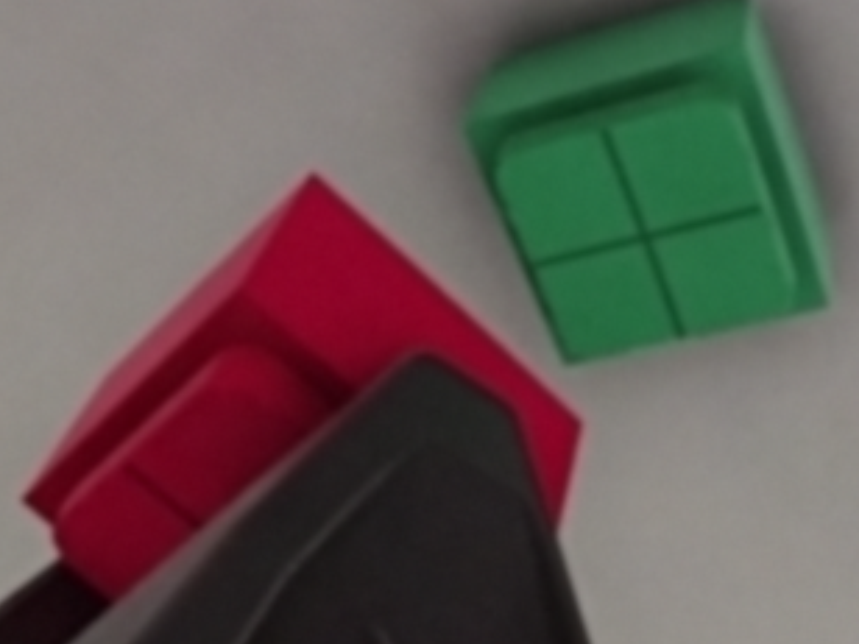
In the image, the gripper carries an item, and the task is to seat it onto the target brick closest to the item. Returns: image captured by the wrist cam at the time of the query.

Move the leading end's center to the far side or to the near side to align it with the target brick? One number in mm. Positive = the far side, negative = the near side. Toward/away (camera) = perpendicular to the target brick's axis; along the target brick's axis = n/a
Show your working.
Leading end at (334, 397), target brick at (645, 237)
Gap along the axis ≈ 33.6 mm
Pushed straight on, it lands at (418, 224)
Its miss has a component of 63.2 px to the far side
Scale that way ≈ 8.2 px/mm
Offset = 63.2 / 8.2 = 7.7 mm
Answer: -7.7

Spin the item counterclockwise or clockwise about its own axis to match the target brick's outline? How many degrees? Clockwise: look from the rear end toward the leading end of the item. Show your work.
Across its leading end, its midline runs from (200, 279) to (460, 510)
Matched to the target brick, that would run from (256, 247) to (403, 533)
So it's rolled about 24° counterclockwise
Answer: clockwise, 24 deg

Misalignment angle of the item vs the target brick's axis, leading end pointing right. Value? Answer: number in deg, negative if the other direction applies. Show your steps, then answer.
Leading end at (334, 397)
10 mm back along its center line: (303, 463)
If it were straight, that would be at (301, 463)
The difference has a component of 1.1 px right
At about 11.87 px/mm, that's 1.1 / 11.87 = 0.1 mm
Its rear end leans asin(0.1 / 10) = 1° that way, so its leading end points left
Answer: -1

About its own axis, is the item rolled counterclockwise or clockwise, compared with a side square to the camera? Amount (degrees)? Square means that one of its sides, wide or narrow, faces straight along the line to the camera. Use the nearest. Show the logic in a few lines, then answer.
Across its leading end, its midline runs from (200, 279) to (460, 510)
Square to the camera, that would run from (173, 322) to (494, 473)
So it's rolled about 20° clockwise
Answer: clockwise, 20 deg
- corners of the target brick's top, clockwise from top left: (481, 158), (727, 90), (802, 317), (570, 368)
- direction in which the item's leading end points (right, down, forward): [0.29, -0.61, 0.74]
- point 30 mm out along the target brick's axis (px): (612, 396)
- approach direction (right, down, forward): [0.30, -0.61, 0.73]
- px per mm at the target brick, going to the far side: 8.4
